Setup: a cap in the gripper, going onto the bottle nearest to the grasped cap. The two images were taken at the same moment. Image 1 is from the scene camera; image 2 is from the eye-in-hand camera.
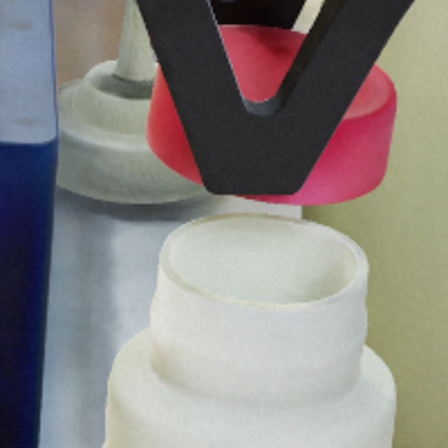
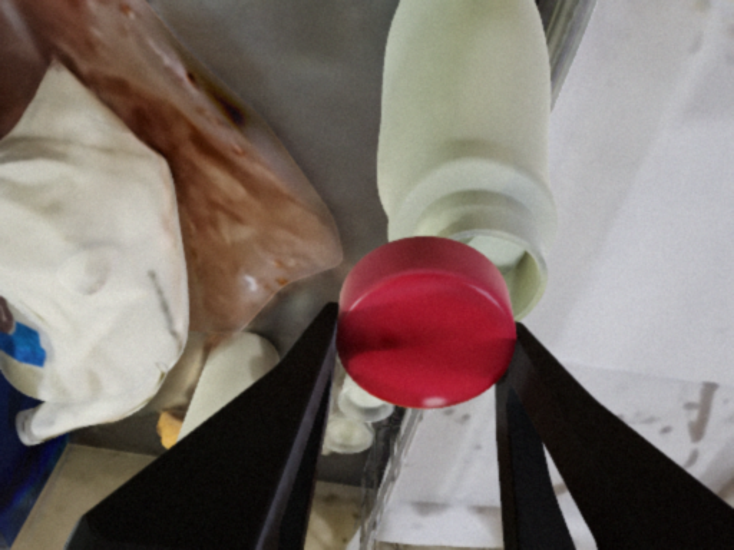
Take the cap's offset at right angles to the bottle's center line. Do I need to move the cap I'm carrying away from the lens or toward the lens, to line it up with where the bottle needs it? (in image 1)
I need to move it toward the lens.
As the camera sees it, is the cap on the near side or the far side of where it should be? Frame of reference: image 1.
the far side
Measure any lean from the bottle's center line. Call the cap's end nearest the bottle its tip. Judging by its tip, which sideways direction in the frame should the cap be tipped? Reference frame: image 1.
Right
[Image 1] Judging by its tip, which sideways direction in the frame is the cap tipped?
Left
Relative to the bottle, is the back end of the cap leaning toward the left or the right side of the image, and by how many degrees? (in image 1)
Toward the right side, 5 degrees
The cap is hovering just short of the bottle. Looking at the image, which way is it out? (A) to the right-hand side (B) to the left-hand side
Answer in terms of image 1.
B
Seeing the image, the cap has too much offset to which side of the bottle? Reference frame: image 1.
The left
